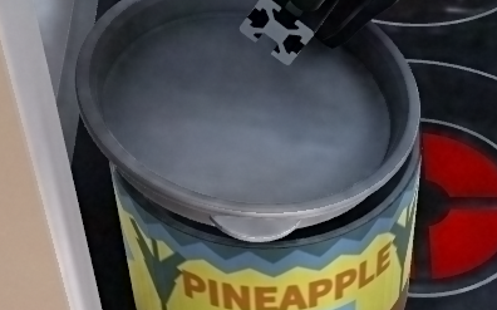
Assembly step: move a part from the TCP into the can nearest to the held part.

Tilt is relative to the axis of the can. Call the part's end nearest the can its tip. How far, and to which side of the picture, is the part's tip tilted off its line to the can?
7° to the left
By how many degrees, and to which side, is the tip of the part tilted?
7° to the left
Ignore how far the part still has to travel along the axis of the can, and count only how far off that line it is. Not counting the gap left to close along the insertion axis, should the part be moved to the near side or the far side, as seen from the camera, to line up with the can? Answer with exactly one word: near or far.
far
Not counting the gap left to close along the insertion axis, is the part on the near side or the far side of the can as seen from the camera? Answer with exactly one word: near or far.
near
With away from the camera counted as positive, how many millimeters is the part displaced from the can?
-3 mm
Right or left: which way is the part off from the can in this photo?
It's off to the left.
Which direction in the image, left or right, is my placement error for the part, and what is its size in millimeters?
Left, 3 mm
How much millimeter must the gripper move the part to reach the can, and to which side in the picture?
3 mm to the right
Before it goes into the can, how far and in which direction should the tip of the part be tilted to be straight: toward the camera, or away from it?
2° toward the camera
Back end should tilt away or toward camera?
away
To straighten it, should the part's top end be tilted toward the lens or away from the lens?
Away from the lens, 2 degrees.
